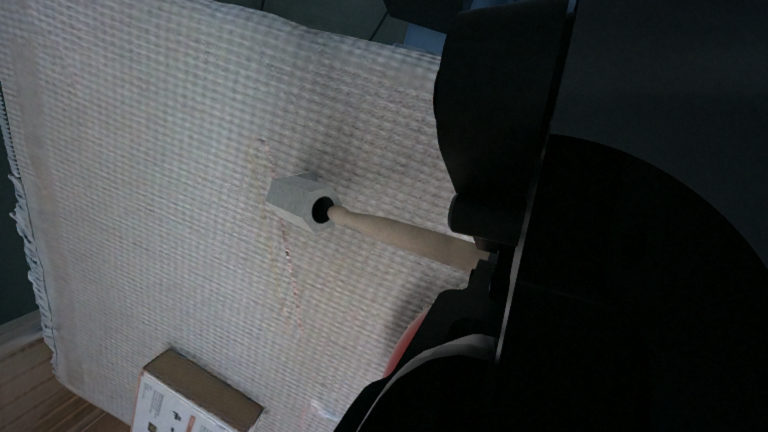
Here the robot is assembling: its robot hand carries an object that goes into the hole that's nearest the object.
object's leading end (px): (329, 211)
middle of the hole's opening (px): (323, 210)
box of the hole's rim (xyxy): [312, 197, 333, 222]
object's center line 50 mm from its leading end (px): (381, 228)
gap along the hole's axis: 0.8 mm
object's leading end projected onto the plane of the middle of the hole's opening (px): (329, 211)
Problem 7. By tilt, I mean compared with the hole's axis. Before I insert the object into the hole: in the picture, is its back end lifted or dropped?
Lifted
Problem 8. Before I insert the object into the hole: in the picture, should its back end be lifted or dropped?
Dropped
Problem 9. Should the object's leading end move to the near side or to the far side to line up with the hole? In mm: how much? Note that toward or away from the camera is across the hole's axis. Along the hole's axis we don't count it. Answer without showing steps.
near side, 5.5 mm
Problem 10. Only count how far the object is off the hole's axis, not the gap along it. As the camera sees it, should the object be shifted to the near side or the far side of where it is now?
the near side
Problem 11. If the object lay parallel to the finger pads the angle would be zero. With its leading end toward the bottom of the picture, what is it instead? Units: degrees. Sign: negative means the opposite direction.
0
